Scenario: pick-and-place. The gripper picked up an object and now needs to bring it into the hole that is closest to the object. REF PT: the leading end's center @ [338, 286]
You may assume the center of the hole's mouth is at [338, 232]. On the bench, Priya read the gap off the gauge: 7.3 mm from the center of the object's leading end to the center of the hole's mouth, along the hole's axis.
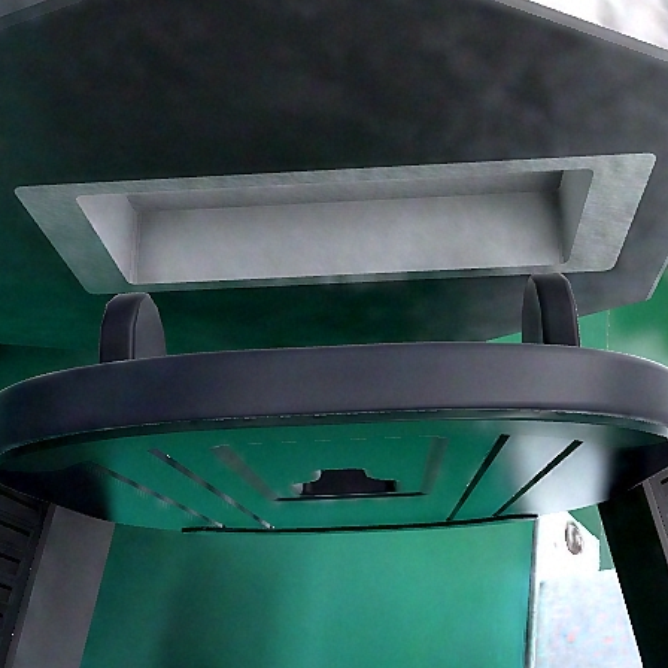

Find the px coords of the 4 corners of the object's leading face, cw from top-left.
[112, 286], [563, 264], [552, 286], [130, 306]
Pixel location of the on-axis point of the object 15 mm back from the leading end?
[342, 387]
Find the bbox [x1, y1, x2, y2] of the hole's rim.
[73, 168, 595, 284]
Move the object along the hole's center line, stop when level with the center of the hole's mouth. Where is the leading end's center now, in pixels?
[337, 241]
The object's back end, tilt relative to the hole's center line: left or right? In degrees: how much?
1° right
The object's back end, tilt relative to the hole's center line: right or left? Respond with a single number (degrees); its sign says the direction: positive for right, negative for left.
1
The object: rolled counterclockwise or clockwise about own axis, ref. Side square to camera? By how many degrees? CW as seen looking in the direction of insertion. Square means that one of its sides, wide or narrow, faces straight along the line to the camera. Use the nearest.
2° counterclockwise
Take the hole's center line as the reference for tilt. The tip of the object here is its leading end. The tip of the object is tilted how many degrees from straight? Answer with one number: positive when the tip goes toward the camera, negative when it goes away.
+8°
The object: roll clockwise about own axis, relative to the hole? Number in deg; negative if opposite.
1
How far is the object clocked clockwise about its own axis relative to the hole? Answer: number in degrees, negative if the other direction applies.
1
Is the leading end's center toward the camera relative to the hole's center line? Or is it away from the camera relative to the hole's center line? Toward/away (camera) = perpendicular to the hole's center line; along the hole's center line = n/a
away
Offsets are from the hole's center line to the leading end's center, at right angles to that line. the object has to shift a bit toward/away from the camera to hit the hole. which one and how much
toward, 2.7 mm
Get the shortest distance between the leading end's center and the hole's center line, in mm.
2.7
